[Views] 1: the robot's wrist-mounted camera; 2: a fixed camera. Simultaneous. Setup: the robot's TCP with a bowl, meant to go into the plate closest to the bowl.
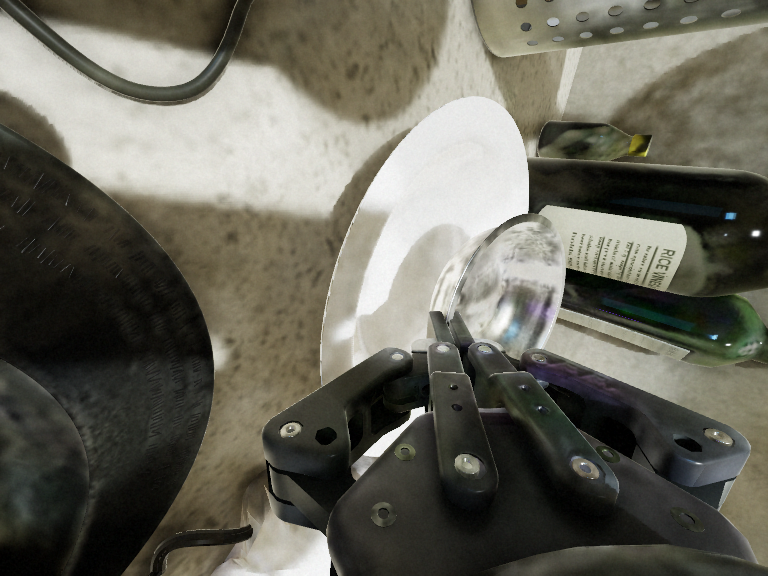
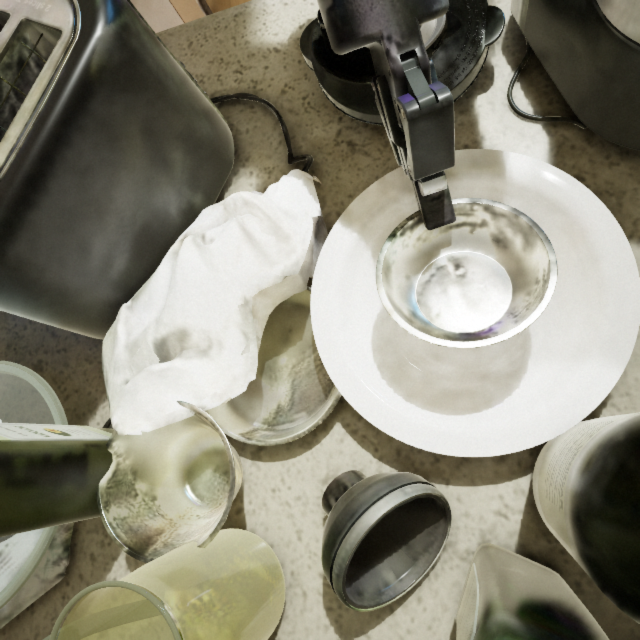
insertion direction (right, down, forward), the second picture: [0.27, 0.22, 0.94]
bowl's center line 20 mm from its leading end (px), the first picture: (496, 308)
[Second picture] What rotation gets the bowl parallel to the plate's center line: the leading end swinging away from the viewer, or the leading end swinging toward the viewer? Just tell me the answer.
away
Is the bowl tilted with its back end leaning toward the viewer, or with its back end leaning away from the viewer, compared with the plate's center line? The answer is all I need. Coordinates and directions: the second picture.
away
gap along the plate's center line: 9.4 mm
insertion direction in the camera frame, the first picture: [-0.75, -0.30, 0.59]
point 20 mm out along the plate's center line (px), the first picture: (485, 304)
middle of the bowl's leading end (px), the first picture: (470, 298)
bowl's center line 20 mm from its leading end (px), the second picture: (462, 276)
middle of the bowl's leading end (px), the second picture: (462, 291)
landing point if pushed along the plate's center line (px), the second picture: (463, 294)
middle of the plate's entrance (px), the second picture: (462, 293)
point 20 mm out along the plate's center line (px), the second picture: (462, 285)
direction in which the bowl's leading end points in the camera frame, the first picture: [-0.58, -0.26, 0.77]
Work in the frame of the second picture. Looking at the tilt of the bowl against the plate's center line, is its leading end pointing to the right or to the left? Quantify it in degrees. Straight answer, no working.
1 degree left
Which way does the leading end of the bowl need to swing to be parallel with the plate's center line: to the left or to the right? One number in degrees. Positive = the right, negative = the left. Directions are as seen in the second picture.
1
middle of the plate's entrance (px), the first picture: (457, 294)
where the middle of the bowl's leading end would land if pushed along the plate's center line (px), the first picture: (458, 294)
